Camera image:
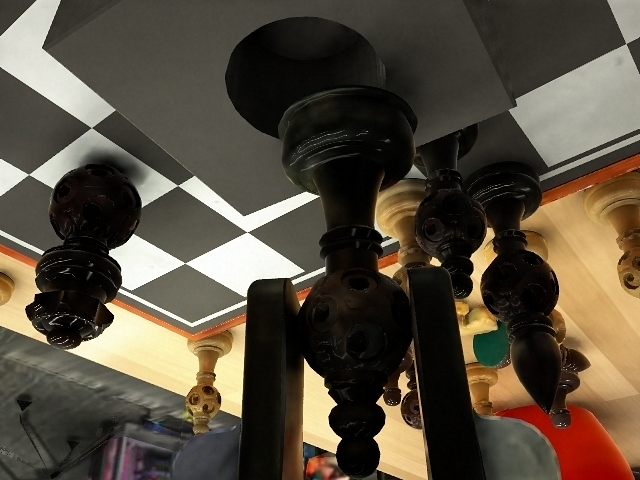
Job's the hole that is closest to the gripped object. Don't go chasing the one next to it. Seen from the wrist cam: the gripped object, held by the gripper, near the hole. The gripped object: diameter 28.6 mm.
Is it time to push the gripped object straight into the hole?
Not yet. Tilt the gripped object's tail end 11 deg towards the camera, pivoting on its leading end. Move the gripped object 8.7 mm left. Then guide it straight in.

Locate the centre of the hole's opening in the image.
[305, 86]

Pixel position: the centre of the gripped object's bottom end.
[347, 127]

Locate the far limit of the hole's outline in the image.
[308, 143]

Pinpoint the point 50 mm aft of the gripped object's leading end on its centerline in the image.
[358, 366]

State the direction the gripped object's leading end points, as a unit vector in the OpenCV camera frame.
[-0.02, -0.92, 0.40]

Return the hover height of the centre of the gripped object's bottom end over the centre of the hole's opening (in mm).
11.6 mm

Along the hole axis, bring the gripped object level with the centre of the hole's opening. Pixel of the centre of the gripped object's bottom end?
[345, 89]
